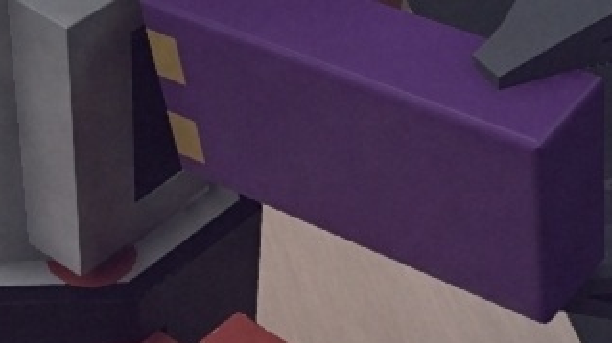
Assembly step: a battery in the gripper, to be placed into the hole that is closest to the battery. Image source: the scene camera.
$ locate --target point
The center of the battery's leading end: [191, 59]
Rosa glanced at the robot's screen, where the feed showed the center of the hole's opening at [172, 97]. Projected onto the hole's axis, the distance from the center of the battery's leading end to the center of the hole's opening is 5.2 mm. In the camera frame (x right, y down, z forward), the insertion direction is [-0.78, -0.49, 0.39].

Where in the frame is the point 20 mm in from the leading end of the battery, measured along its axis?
[335, 114]
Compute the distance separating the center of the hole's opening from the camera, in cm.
18.9 cm
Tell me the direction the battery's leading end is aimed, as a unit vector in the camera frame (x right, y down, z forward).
[-0.79, -0.38, 0.49]
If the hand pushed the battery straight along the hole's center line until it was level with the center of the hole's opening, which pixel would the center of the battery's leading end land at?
[156, 39]
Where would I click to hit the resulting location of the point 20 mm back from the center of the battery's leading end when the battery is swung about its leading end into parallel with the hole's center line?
[333, 138]
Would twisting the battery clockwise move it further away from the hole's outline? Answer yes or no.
No
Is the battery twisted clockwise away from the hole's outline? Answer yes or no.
No
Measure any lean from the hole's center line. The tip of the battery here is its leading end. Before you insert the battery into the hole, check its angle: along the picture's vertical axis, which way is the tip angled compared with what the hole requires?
Down
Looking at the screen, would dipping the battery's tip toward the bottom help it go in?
No
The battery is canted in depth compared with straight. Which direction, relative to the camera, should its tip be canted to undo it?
Toward the camera
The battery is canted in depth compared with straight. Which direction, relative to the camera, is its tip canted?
Away from the camera
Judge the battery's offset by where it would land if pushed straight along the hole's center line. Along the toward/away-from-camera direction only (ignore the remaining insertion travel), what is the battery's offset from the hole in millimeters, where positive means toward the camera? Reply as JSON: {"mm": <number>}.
{"mm": 8.6}
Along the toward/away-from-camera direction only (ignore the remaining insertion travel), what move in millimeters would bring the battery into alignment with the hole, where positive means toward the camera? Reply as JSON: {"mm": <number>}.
{"mm": -8.6}
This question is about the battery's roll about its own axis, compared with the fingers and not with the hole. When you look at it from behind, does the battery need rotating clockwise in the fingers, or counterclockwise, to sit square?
clockwise
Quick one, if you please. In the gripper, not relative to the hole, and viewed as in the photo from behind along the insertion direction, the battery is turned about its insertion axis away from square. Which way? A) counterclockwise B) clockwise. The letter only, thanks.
A
